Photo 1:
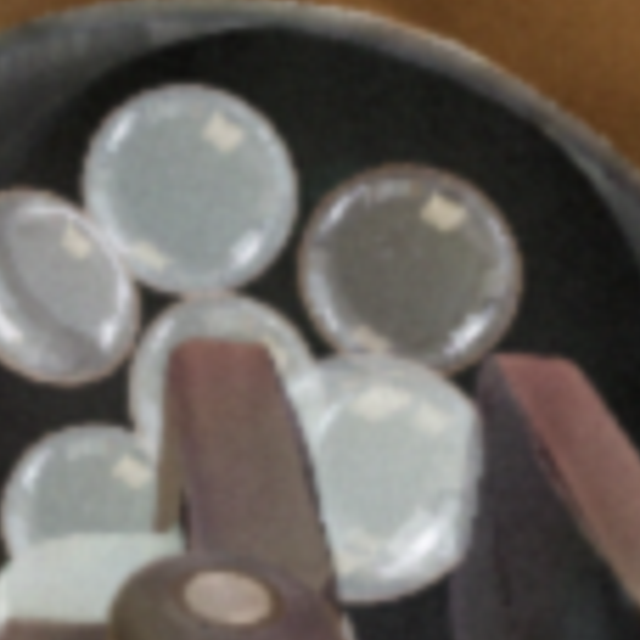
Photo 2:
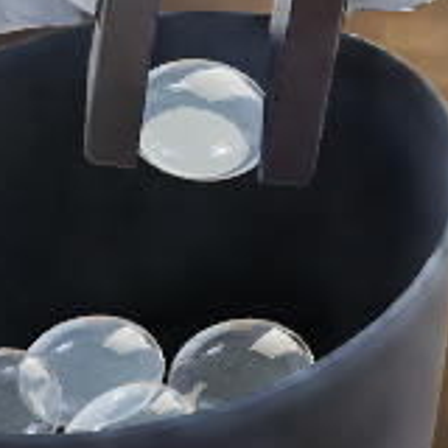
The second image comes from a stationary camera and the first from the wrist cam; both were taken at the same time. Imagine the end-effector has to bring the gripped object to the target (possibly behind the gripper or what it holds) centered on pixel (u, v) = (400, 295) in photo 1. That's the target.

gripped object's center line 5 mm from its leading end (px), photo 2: [201, 111]
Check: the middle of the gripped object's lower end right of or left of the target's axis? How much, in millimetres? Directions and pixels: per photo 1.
right, 0.2 mm
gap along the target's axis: 32.6 mm
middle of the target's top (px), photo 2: [234, 342]
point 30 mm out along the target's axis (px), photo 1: [354, 435]
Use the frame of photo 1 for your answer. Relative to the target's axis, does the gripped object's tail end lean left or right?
right
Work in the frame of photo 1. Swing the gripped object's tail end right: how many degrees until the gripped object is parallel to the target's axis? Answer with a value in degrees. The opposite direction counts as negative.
-17.2
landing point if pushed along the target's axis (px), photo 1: [402, 297]
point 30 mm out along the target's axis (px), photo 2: [198, 156]
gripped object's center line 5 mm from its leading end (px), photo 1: [362, 491]
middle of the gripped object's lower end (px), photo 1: [352, 453]
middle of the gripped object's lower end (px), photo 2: [196, 140]
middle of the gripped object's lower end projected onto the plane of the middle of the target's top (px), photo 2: [236, 343]
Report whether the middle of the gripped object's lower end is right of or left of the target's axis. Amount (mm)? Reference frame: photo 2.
right, 0.2 mm
